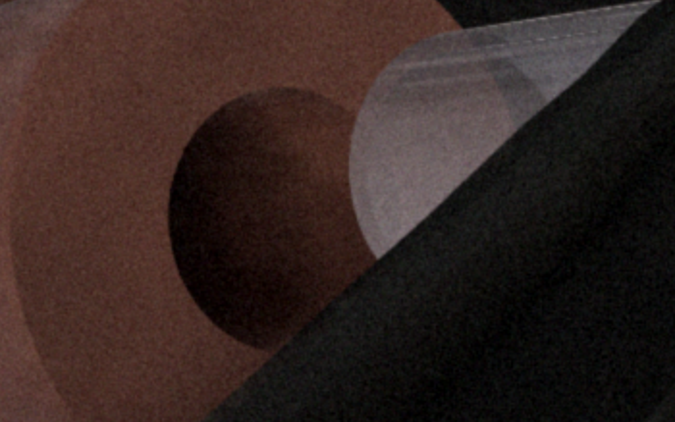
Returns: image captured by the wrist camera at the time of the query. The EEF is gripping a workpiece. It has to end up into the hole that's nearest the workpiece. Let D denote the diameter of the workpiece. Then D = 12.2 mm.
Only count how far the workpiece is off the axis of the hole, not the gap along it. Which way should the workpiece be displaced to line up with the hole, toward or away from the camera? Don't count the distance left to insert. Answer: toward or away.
away
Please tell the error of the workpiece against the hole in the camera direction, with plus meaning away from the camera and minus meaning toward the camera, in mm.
-1.9 mm
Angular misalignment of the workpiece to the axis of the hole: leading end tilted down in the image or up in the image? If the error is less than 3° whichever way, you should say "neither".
up
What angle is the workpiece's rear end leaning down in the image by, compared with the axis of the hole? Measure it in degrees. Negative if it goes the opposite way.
4
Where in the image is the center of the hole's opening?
[288, 218]
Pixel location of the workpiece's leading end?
[468, 168]
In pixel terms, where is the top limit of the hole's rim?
[263, 88]
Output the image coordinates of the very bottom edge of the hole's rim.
[313, 350]
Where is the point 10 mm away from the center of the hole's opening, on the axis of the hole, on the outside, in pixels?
[396, 195]
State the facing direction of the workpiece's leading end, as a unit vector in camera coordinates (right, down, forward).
[-0.66, 0.16, 0.74]
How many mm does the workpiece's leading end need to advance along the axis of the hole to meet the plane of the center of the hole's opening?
19.0 mm
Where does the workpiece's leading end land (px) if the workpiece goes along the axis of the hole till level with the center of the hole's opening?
[253, 216]
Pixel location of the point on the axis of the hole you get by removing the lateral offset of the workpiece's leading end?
[505, 171]
